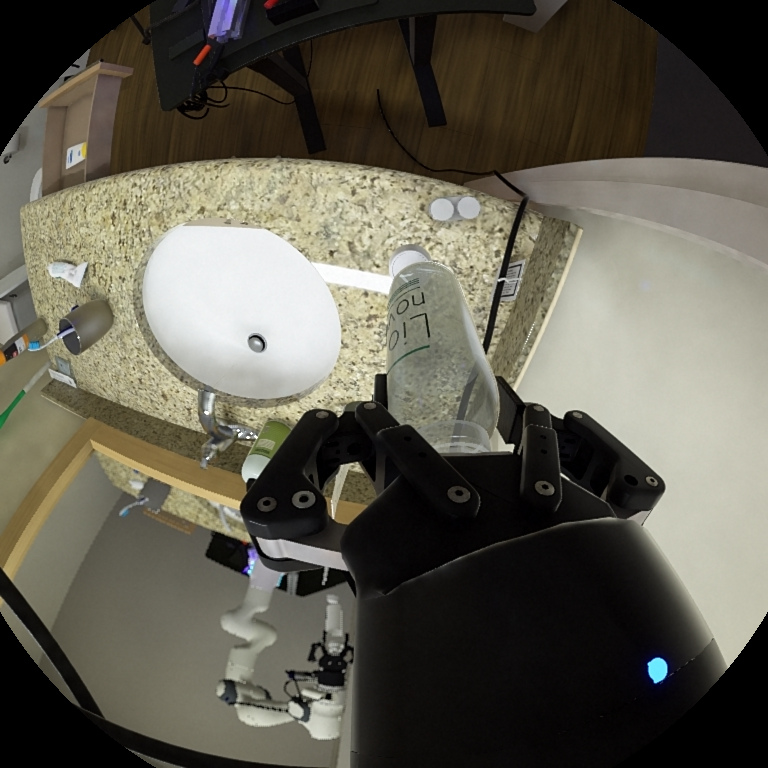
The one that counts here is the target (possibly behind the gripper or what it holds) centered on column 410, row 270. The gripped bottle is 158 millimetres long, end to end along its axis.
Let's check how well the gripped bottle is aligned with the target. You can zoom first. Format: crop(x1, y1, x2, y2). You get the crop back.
crop(350, 200, 550, 400)
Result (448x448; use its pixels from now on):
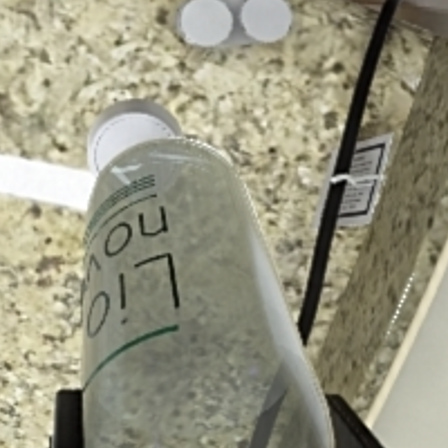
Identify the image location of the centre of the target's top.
[136, 157]
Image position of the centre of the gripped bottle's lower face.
[167, 205]
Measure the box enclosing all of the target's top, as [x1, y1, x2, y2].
[89, 112, 182, 200]
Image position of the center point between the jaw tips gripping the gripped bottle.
[195, 417]
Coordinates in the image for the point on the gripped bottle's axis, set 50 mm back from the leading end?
[182, 296]
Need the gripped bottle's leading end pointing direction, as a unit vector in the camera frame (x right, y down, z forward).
[0.01, -0.75, 0.66]
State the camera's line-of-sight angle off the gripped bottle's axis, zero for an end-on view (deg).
32°
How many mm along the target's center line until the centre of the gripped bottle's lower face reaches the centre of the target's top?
Hard to tell from nearly end-on: probably 0 to 16 mm. A side view would help.
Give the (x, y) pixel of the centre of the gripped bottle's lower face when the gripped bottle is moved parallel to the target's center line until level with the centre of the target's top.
[166, 197]
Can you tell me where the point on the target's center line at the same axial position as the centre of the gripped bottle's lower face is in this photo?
[136, 163]
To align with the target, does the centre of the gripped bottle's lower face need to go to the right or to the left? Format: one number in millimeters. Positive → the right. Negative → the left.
-9.7
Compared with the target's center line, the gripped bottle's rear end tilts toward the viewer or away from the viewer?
away
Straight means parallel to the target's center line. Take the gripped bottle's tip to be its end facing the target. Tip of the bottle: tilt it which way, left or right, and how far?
2° to the right
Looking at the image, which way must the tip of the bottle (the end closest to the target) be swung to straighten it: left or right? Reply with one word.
right
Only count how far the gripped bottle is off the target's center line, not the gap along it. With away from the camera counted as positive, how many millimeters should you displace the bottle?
-15.8 mm
